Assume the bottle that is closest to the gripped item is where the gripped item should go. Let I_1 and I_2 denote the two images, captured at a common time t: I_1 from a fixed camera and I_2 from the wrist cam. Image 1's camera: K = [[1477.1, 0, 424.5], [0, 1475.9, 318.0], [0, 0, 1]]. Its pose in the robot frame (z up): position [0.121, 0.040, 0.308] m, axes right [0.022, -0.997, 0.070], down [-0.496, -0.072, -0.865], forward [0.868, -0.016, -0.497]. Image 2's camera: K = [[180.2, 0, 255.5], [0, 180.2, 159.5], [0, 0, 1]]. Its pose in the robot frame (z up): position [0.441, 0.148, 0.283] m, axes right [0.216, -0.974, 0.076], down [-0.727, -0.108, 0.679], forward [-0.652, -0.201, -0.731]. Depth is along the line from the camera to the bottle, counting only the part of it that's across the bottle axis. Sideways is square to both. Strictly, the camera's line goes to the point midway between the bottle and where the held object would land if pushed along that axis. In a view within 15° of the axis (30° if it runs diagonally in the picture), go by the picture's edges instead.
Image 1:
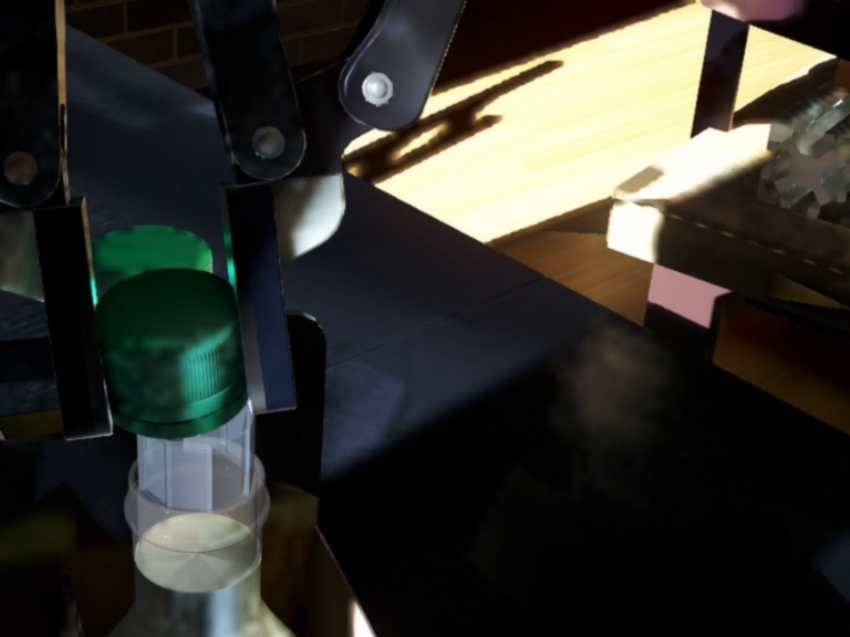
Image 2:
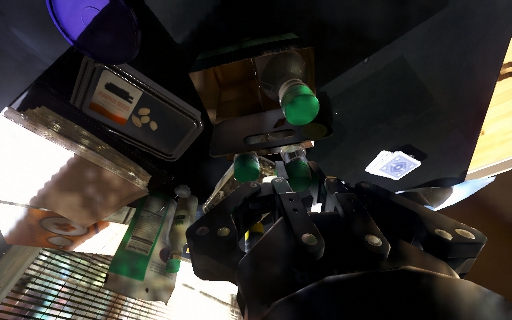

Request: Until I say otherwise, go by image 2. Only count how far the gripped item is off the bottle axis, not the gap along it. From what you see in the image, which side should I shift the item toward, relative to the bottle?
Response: The right
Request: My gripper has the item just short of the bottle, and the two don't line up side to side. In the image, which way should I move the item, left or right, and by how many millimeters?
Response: Right, 3.1 mm
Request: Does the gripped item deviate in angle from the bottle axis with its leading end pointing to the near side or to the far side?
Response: Near side
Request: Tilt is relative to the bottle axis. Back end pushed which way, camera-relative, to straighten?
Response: Toward the camera.
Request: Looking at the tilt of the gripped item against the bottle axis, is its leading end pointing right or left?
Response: Right
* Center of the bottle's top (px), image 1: (195, 415)
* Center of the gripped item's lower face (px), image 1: (178, 390)
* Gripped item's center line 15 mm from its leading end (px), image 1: (169, 321)
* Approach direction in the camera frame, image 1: [-0.07, 0.87, 0.50]
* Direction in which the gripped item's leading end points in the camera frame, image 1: [0.00, 0.80, 0.61]
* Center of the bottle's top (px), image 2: (297, 164)
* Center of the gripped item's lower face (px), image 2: (295, 169)
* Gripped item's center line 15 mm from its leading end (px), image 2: (297, 182)
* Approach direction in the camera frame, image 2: [-0.08, -0.68, 0.73]
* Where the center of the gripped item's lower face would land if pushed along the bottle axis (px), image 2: (293, 164)
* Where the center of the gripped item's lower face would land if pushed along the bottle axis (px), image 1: (178, 418)
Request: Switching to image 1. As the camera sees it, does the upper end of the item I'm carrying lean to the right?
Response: No
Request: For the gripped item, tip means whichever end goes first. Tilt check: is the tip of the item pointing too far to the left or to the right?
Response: right
